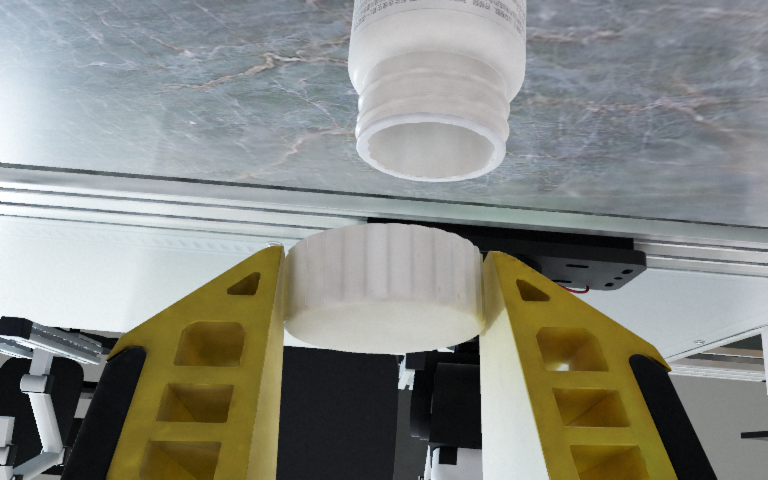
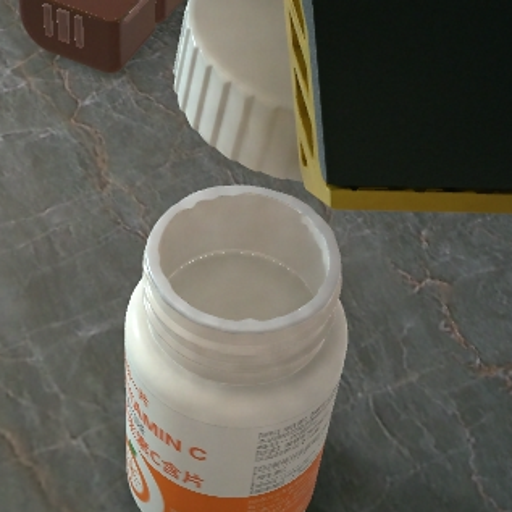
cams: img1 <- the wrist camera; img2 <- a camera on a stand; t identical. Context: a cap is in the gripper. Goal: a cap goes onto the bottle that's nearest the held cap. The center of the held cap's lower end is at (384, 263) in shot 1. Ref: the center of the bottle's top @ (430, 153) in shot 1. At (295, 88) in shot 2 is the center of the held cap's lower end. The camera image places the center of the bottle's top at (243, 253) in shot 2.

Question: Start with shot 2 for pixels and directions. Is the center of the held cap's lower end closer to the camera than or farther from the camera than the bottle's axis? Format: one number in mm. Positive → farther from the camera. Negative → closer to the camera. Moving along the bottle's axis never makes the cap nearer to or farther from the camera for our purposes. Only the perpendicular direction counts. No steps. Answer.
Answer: 11.2

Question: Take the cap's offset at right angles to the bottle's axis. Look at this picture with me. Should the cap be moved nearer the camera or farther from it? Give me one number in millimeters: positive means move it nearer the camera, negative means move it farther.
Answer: +11.2 mm

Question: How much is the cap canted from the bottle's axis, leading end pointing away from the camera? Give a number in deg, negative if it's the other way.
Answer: 3

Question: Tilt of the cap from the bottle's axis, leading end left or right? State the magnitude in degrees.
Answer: 6 degrees left

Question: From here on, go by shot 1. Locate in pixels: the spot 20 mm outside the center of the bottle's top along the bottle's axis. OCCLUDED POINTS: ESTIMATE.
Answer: (425, 232)

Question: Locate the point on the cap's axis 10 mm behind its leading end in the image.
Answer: (384, 308)

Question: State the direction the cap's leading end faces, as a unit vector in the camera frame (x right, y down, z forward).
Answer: [0.00, -0.92, 0.39]

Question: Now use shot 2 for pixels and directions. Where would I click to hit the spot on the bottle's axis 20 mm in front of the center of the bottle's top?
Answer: (251, 176)

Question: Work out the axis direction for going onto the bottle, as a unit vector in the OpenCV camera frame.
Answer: [0.02, 0.65, 0.76]

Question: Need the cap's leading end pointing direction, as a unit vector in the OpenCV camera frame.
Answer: [-0.08, 0.60, 0.80]

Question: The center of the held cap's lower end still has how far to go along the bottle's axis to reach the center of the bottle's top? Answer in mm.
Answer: 30.7 mm

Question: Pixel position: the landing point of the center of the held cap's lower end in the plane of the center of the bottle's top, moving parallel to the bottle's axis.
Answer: (278, 212)

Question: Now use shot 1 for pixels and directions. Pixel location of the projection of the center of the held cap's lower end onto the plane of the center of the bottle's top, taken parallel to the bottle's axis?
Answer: (394, 133)

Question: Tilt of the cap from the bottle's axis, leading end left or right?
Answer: Left

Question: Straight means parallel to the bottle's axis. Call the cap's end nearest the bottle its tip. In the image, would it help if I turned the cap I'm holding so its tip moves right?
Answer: Yes

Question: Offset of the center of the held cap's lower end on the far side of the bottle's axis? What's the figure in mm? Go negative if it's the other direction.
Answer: -9.0
